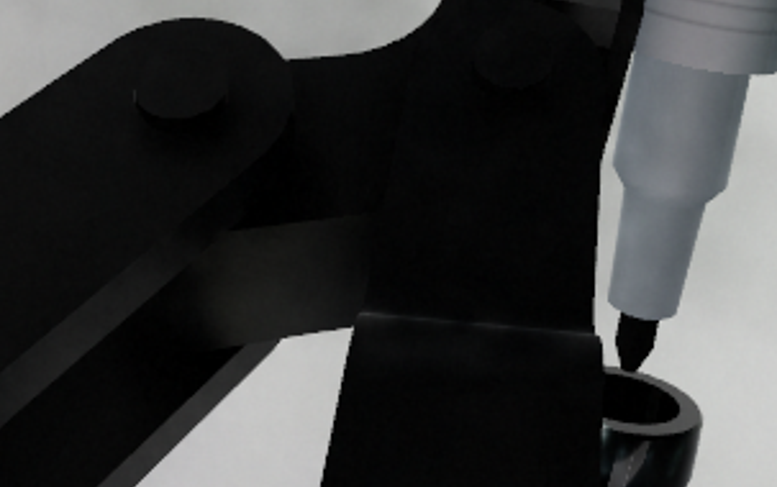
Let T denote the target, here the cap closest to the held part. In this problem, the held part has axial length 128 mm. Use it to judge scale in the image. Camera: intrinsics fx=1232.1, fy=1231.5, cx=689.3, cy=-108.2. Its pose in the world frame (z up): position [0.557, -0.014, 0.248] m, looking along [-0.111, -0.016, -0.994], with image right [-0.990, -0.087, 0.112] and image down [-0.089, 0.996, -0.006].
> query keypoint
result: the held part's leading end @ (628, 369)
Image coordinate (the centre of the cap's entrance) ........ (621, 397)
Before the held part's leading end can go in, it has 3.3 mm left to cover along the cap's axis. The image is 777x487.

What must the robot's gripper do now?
Tilt the held part's tail end 6° to the far side, pivoting on its leading end. Move the held part 1.6 mm to the far side. Then slide it straight in.

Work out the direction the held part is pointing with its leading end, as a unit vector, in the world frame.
[0.10, 0.99, -0.10]

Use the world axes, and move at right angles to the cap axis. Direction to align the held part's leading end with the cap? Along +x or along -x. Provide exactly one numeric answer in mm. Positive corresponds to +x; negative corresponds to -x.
-0.1

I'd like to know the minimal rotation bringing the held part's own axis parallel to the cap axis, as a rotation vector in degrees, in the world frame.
[5, -1, -1]

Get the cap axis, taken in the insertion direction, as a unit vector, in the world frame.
[0.12, 0.99, 0.00]
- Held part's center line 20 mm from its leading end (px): (670, 168)
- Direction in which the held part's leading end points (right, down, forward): [-0.20, 0.98, 0.07]
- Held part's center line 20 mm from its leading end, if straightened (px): (672, 164)
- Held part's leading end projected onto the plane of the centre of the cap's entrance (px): (621, 404)
